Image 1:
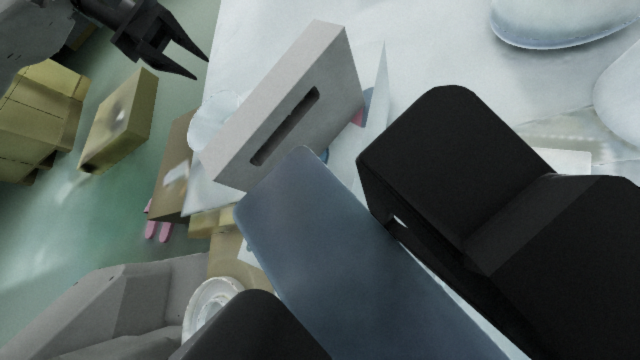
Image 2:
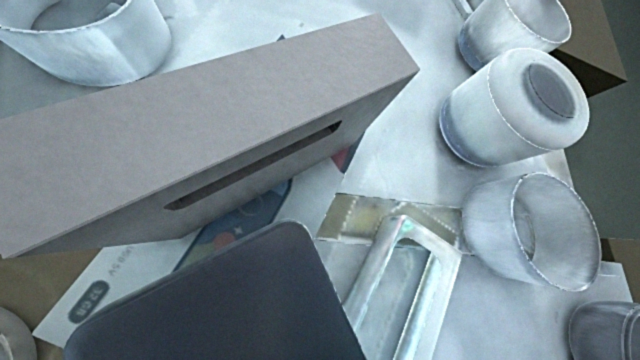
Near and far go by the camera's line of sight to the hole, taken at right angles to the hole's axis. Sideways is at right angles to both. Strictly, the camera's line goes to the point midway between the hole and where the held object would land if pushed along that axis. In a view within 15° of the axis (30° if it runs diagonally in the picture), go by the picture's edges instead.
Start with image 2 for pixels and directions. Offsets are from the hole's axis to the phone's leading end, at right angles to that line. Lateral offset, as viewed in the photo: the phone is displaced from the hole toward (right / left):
Left

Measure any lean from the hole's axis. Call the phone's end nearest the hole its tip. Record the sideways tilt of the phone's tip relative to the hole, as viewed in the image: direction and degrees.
Right, 4°

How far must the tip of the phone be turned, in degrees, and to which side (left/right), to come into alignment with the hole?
4 degrees, left

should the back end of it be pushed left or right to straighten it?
right

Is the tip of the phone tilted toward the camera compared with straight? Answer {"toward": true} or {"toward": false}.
{"toward": true}
